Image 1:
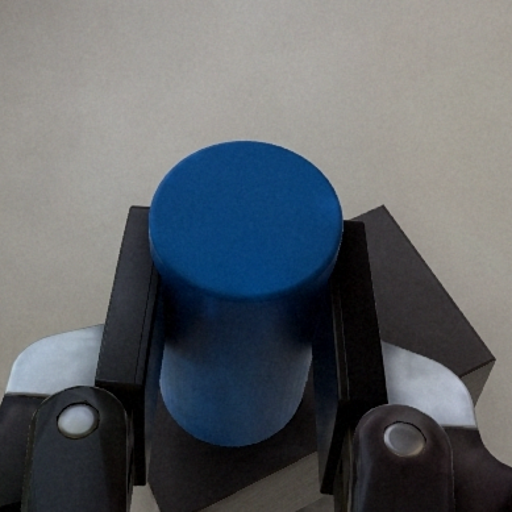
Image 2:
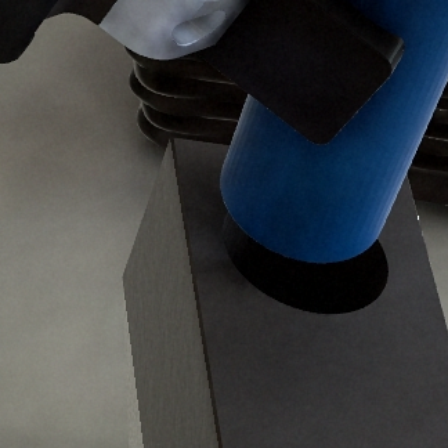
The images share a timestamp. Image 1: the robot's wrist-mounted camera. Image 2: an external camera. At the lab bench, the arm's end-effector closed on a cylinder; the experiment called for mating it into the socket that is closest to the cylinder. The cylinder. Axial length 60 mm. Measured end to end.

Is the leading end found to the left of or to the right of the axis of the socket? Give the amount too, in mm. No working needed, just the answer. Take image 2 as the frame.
3.9 mm left

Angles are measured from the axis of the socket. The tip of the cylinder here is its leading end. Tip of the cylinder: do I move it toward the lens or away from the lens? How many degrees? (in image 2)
Toward the lens, 4.2°

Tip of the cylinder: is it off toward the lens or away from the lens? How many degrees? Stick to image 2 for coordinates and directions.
Away from the lens, 4.2°

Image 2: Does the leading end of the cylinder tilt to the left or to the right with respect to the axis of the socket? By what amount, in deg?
0.3° right
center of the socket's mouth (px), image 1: (235,376)
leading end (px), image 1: (232,377)
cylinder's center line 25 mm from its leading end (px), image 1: (237,320)
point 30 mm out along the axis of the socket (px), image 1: (229,310)
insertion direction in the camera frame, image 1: [0.05, 0.62, 0.78]
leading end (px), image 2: (301,200)
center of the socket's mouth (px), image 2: (306,249)
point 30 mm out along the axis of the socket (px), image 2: (361,117)
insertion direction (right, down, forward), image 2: [-0.29, 0.68, 0.67]
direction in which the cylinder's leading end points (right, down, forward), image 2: [-0.27, 0.64, 0.72]
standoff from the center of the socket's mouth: 9.0 mm
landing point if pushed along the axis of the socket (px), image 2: (285,238)
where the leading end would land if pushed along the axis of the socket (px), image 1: (233,394)

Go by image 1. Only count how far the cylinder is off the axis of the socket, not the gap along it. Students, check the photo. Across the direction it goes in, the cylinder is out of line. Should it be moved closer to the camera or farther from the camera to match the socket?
Farther

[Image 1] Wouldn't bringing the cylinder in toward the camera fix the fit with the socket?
No

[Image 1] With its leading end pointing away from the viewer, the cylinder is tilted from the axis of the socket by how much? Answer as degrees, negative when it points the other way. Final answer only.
0.5
